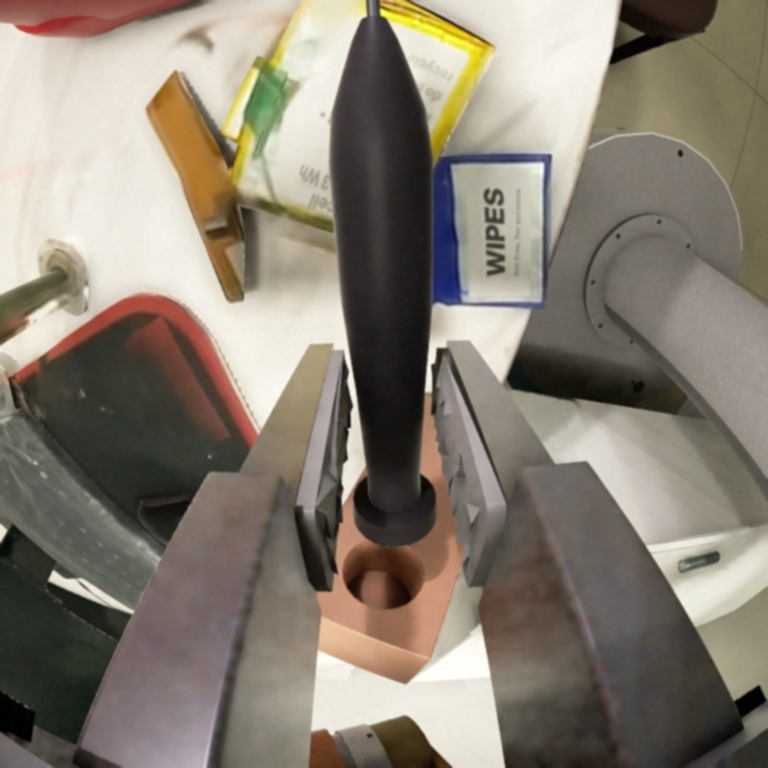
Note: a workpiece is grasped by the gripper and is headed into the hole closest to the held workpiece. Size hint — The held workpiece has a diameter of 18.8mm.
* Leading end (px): (395, 519)
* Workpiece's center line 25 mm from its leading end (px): (392, 437)
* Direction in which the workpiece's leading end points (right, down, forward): [0.04, 0.85, 0.53]
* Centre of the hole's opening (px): (383, 571)
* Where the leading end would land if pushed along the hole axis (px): (383, 571)
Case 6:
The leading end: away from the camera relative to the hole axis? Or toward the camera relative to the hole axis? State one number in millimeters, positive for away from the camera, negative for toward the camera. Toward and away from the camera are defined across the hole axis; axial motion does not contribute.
0
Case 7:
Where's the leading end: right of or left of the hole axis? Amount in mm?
0 mm
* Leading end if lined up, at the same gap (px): (396, 520)
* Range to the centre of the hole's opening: 11.5 cm
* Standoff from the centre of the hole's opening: 28 mm
